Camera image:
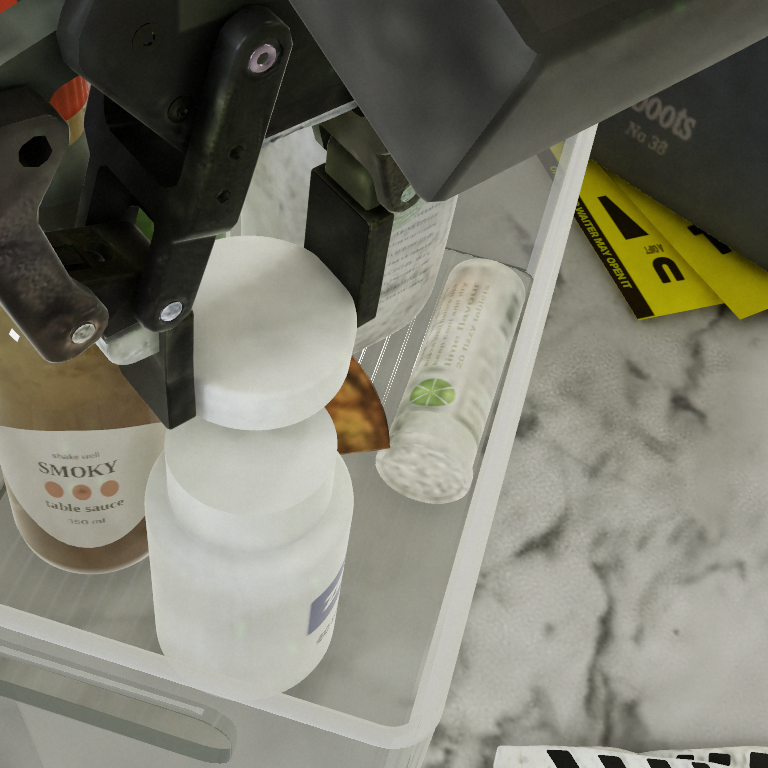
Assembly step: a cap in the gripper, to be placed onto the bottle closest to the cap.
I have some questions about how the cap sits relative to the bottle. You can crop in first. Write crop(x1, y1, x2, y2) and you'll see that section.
crop(0, 160, 410, 570)
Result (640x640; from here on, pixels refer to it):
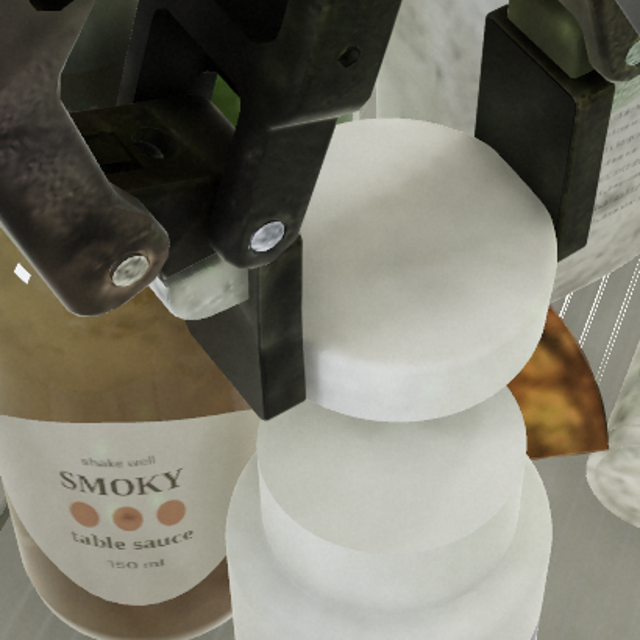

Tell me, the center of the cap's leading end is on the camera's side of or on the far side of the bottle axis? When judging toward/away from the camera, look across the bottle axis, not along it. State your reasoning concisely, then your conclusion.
Leading end at (392, 291), bottle at (392, 438)
Gap along the axis ≈ 14.3 mm
Pushed straight on, it lands at (391, 348)
Its miss has a component of 89.7 px away from the camera
Scale that way ≈ 5.24 px/mm
Offset = 89.7 / 5.24 = 17.1 mm
=> far side

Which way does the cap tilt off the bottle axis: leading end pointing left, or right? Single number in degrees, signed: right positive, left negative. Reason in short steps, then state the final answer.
Leading end at (392, 291)
10 mm back along its center line: (396, 251)
If it were straight, that would be at (393, 247)
The difference has a component of 3.5 px right
At about 6.87 px/mm, that's 3.5 / 6.87 = 0.5 mm
Its top leans asin(0.5 / 10) = 3° that way, so its leading end points left
=> -3

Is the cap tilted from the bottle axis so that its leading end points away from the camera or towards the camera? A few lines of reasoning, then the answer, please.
If it were straight, the cap would be seen about 39° from end-on
It's seen about 36° from end-on
Its top leans 39 - 36 = 3° towards the camera, so its leading end points away from the camera
=> away
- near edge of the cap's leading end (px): (389, 423)
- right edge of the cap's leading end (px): (547, 299)
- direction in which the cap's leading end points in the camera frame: [-0.15, 0.56, 0.82]
